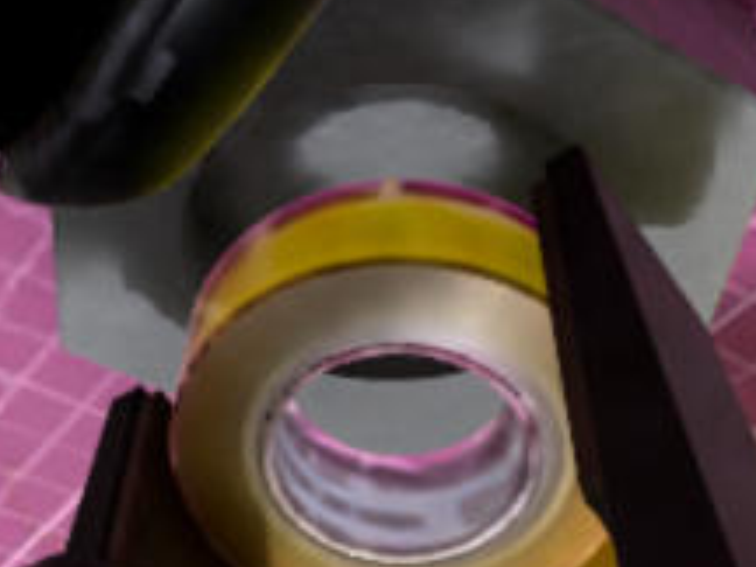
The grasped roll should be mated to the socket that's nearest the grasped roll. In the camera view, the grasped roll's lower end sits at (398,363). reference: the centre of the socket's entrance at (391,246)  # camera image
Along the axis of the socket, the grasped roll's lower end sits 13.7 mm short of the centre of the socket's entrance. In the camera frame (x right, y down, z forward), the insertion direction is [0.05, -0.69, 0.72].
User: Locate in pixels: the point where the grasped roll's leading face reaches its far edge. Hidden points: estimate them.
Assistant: (403,526)

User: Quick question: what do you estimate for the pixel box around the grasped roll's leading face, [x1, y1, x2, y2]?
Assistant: [189, 177, 614, 526]

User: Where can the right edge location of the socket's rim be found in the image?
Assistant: (609,240)

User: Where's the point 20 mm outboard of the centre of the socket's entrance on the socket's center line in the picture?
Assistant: (396,389)

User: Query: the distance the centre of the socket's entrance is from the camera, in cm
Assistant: 17.0 cm

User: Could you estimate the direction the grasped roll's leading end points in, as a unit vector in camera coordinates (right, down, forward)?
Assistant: [0.09, -0.47, 0.88]

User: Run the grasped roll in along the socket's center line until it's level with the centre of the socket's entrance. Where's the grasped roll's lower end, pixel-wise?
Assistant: (395,268)

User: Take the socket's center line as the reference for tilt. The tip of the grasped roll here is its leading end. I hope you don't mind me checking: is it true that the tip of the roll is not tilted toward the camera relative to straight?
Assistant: Yes

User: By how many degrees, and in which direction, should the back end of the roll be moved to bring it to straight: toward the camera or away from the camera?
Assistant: 15°, away from the camera

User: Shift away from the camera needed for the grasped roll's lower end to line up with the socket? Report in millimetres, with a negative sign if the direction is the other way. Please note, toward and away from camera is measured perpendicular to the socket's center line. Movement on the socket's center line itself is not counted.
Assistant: -3.6

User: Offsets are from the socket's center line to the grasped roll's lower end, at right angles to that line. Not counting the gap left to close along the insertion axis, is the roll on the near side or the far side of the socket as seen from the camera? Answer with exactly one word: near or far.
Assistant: far
